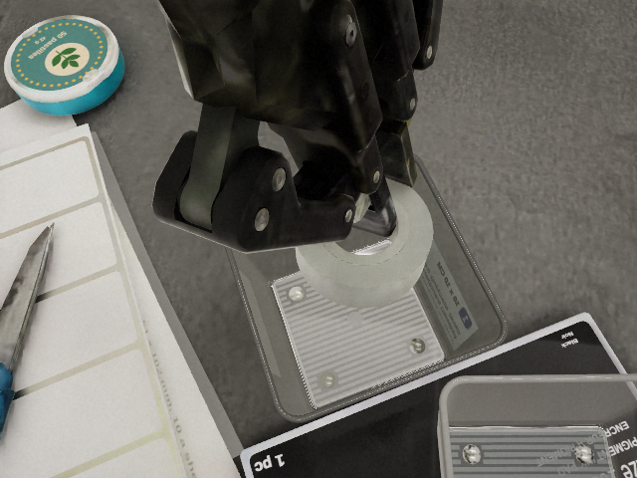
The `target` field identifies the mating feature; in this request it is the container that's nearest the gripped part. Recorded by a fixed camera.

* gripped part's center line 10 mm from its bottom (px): (361, 236)
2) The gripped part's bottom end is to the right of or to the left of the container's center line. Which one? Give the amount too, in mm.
1.9 mm right
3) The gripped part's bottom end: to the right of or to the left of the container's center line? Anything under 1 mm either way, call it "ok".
right
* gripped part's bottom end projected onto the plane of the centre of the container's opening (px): (360, 257)
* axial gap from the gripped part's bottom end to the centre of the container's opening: 9.3 mm
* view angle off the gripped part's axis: 30.3 deg
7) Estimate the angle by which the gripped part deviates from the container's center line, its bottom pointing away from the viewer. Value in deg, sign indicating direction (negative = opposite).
-6.9
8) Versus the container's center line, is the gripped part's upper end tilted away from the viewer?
yes
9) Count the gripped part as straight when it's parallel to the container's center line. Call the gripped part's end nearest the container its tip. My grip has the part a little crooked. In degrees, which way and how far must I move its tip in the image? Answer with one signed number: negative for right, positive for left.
-2.7°
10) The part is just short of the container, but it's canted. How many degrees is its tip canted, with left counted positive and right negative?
+2.7°
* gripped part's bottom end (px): (360, 248)
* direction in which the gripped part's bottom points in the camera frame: [0.01, 0.52, 0.86]
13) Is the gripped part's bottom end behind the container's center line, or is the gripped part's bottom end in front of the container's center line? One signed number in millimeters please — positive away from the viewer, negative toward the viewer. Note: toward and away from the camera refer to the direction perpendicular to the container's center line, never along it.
6.9
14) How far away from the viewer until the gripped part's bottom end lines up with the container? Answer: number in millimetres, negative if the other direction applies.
-6.9
